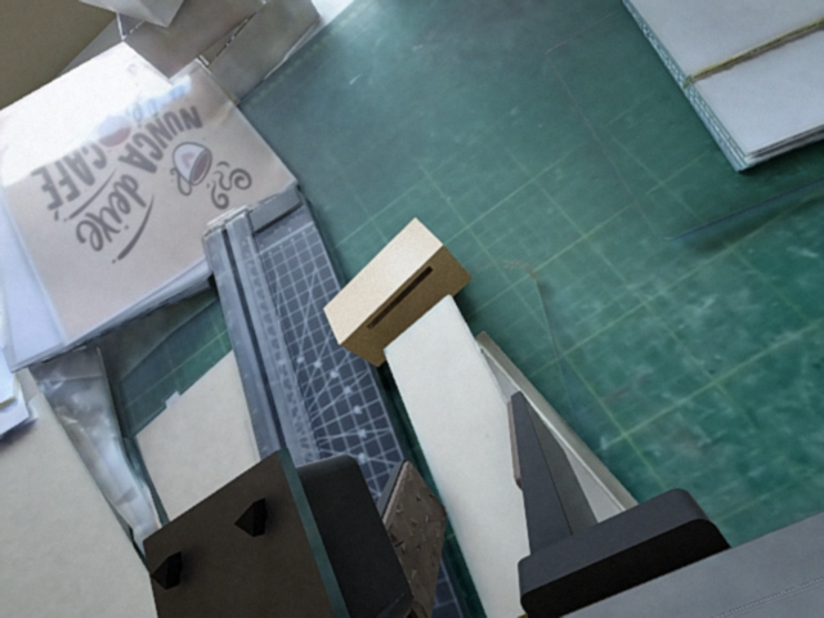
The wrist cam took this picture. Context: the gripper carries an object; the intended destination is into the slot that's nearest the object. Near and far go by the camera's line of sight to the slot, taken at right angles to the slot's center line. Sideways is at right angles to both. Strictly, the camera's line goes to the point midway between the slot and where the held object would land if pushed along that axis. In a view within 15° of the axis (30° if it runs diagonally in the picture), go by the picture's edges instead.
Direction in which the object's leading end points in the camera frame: [-0.35, -0.75, 0.56]
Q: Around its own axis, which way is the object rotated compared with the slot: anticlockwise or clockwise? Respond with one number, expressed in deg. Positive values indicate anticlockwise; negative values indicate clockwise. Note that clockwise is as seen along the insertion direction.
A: 12
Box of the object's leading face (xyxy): [385, 292, 447, 350]
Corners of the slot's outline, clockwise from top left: (365, 326), (429, 265), (433, 269), (371, 329)
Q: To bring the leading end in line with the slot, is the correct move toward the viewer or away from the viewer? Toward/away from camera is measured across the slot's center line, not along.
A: Away
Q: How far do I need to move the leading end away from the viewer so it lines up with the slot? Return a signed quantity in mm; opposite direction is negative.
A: 3
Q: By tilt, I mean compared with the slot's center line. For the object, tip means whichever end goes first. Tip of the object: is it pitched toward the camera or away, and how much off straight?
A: Toward, 12°
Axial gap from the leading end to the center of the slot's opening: 24 mm
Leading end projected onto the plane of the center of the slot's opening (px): (395, 294)
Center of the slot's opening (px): (399, 298)
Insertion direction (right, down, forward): [-0.40, -0.56, 0.72]
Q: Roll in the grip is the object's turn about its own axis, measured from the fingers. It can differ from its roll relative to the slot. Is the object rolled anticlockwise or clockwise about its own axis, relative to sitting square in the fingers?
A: Anticlockwise
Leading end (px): (415, 322)
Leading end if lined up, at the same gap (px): (419, 326)
